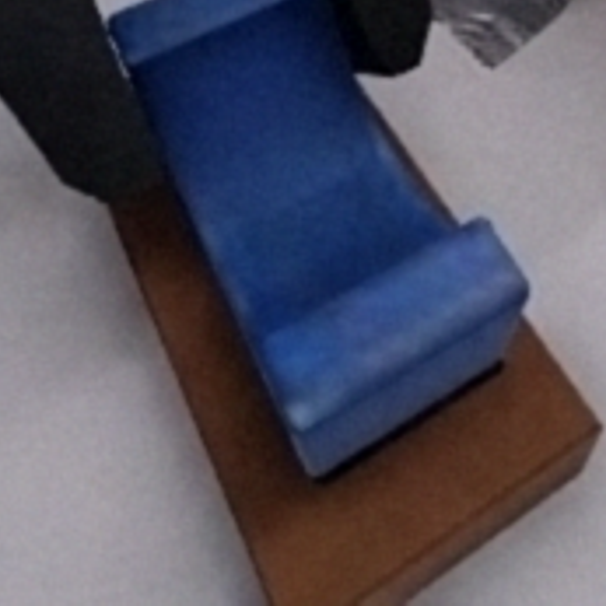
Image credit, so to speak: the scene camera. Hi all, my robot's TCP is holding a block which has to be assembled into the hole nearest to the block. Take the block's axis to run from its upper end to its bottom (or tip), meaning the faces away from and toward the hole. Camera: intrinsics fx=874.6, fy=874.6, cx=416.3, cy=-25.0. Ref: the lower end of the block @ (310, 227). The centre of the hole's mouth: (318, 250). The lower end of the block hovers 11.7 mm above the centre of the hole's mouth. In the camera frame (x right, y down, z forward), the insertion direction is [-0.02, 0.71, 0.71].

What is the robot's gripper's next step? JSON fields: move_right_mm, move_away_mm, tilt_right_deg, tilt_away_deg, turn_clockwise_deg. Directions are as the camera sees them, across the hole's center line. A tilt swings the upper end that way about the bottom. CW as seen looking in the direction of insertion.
{"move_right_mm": 0.7, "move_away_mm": 2.3, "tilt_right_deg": 1, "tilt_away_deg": 7, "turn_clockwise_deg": -1}
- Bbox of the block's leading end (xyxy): [144, 40, 505, 483]
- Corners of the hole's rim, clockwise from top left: (158, 152), (316, 81), (508, 367), (319, 490)
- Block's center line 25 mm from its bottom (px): (298, 151)
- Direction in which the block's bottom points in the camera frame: [-0.04, 0.61, 0.79]
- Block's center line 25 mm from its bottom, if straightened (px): (298, 129)
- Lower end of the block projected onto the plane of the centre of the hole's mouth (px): (315, 264)
